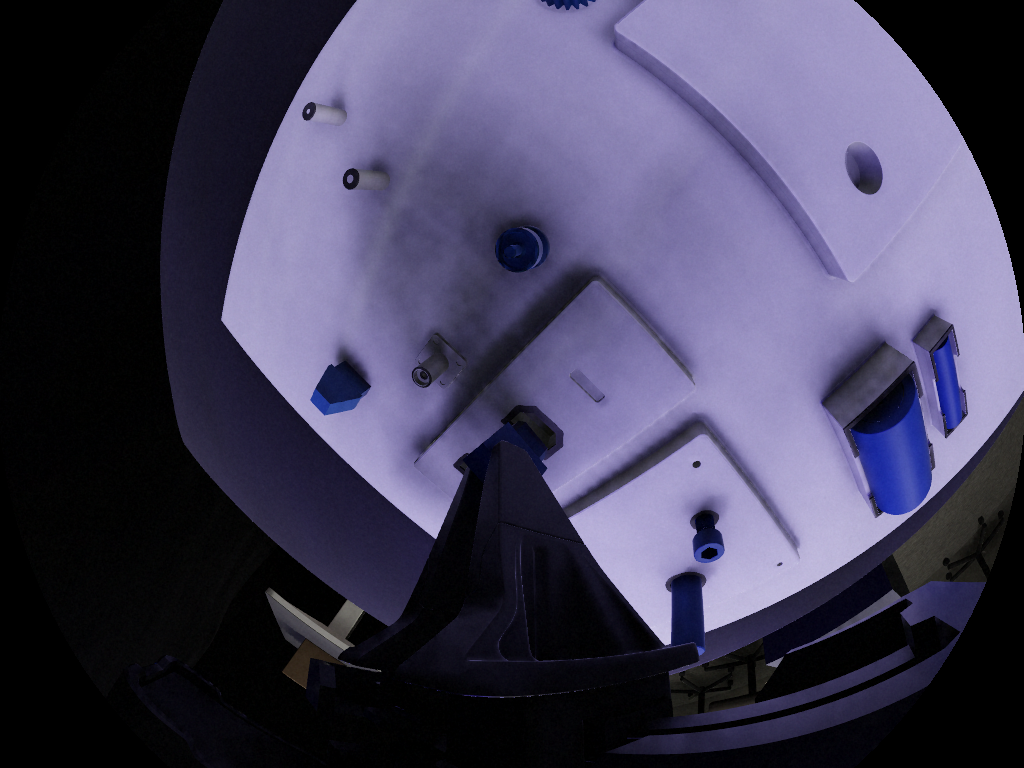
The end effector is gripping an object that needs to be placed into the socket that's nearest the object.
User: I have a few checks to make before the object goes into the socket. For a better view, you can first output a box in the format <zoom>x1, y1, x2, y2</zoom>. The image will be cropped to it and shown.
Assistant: <zoom>480, 400, 580, 500</zoom>
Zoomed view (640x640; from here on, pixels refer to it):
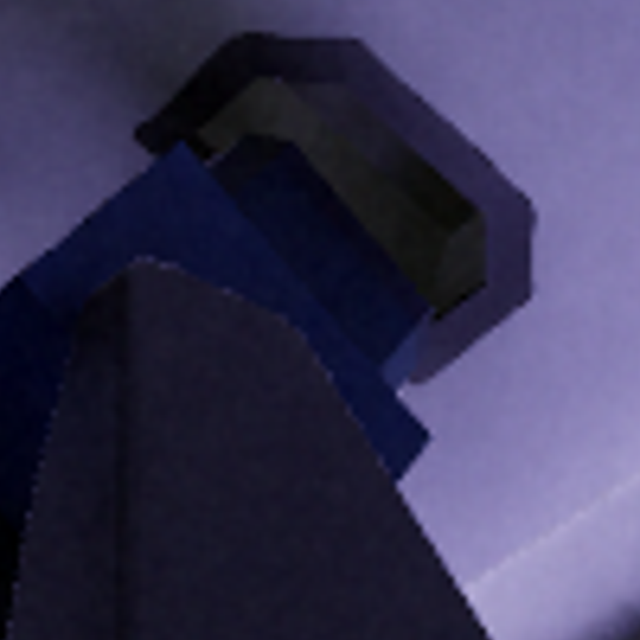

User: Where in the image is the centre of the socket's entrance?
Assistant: (354, 195)

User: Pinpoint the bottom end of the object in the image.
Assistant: (318, 257)

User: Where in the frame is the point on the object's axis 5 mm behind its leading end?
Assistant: (280, 296)

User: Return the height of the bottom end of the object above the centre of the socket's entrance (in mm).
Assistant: 2.9

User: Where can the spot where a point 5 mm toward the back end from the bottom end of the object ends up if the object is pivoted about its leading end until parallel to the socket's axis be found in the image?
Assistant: (296, 306)

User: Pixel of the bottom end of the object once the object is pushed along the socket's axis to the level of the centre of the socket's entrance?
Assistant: (329, 229)

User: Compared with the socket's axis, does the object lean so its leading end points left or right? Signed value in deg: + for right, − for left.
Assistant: 12

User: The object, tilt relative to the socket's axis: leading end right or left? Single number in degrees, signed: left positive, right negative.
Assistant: -12

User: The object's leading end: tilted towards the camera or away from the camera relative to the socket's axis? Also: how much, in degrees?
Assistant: 1 deg away

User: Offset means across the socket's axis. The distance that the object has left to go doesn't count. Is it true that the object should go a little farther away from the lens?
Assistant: No

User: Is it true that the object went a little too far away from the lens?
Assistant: Yes
